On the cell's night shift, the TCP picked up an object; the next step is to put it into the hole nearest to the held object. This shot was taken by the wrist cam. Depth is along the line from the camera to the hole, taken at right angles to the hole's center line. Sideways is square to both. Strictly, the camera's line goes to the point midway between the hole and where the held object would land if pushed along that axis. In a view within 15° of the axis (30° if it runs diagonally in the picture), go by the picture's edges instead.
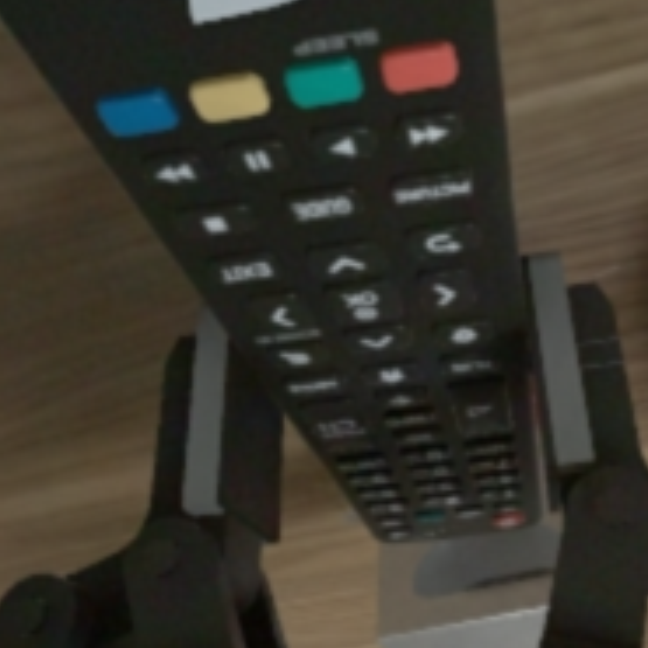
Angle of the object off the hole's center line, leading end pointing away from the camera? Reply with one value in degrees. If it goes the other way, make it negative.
15
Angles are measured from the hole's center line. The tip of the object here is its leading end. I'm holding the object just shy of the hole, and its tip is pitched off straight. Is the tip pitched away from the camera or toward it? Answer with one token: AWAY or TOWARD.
AWAY
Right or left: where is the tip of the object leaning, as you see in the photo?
left
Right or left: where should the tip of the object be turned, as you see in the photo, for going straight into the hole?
right
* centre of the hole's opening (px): (489, 556)
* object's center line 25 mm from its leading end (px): (445, 477)
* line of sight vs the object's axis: 24 deg
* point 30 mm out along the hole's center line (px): (457, 498)
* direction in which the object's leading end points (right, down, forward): [0.13, 0.50, 0.86]
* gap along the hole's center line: 22 mm
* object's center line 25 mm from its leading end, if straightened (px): (428, 462)
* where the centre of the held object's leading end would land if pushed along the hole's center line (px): (482, 558)
